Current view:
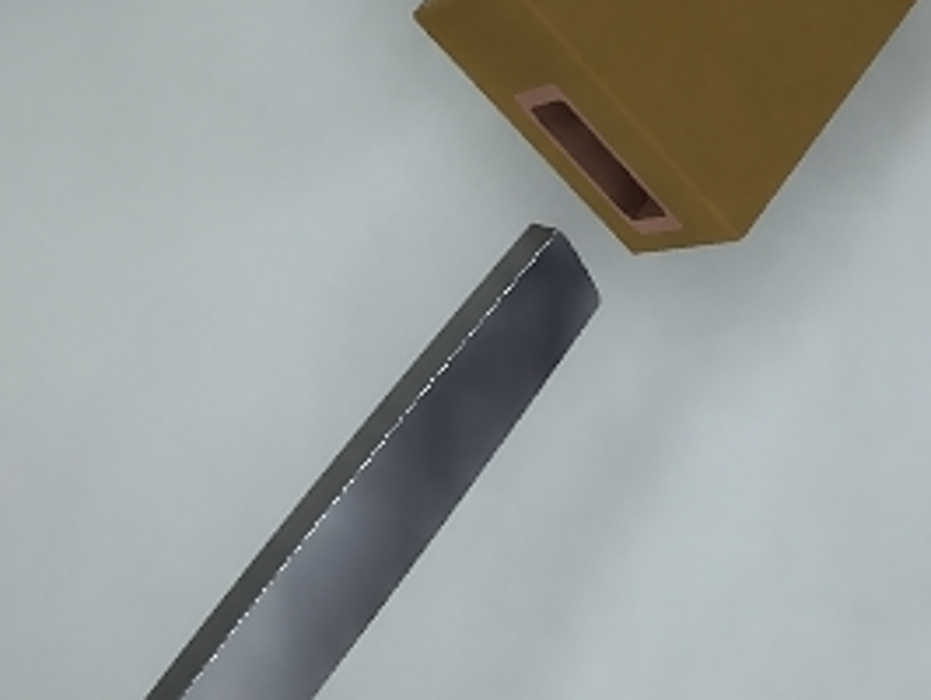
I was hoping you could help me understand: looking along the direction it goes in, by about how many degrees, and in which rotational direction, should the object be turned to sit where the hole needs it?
24° counterclockwise
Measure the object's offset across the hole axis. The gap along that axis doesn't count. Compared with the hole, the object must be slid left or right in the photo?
Left
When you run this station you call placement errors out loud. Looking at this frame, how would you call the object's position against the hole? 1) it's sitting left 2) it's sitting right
2
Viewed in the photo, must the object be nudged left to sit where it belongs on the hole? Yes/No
Yes
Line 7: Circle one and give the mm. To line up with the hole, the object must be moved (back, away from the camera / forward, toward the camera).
Back, away from the camera, 6.0 mm
